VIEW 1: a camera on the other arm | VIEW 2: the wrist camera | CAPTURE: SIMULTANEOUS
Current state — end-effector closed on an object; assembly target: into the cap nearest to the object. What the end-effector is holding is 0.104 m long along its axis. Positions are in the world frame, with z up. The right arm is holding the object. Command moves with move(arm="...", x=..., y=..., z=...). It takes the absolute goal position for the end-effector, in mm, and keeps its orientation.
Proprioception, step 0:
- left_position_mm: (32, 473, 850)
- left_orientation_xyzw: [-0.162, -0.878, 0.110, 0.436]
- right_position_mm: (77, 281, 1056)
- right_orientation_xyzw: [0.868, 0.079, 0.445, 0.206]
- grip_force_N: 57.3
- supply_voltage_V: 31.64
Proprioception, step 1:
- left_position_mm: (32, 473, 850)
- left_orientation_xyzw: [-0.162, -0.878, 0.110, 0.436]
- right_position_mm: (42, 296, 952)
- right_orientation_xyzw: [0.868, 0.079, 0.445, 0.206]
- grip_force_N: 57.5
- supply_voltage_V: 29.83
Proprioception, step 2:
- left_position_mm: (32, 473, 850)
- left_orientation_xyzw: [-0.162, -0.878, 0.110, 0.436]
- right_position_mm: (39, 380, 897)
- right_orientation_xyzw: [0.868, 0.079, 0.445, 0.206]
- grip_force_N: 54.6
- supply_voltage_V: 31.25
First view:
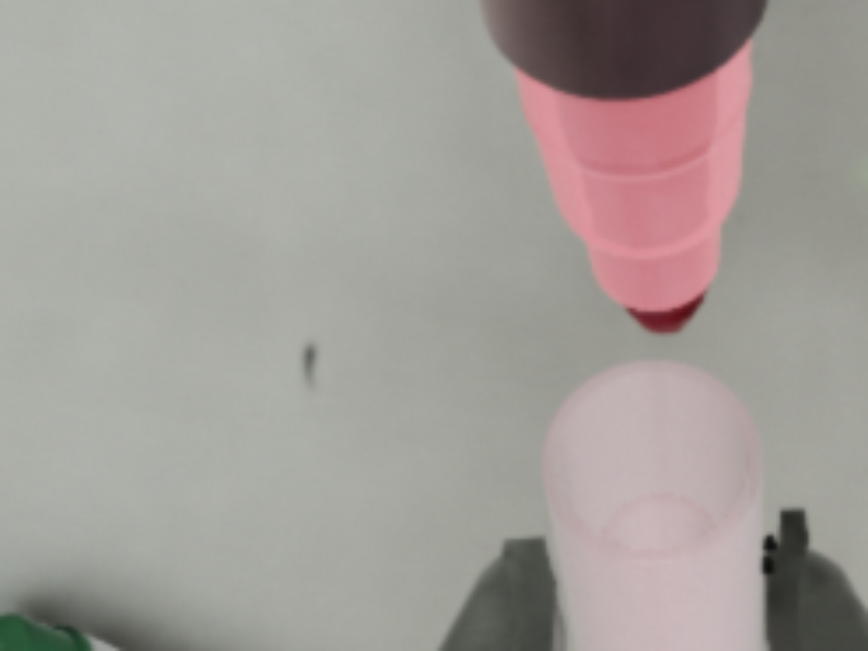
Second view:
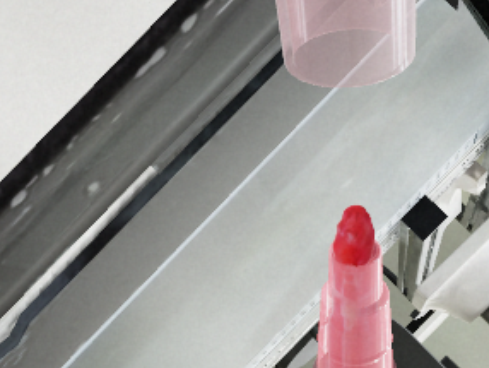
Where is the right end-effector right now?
(39, 380, 897)
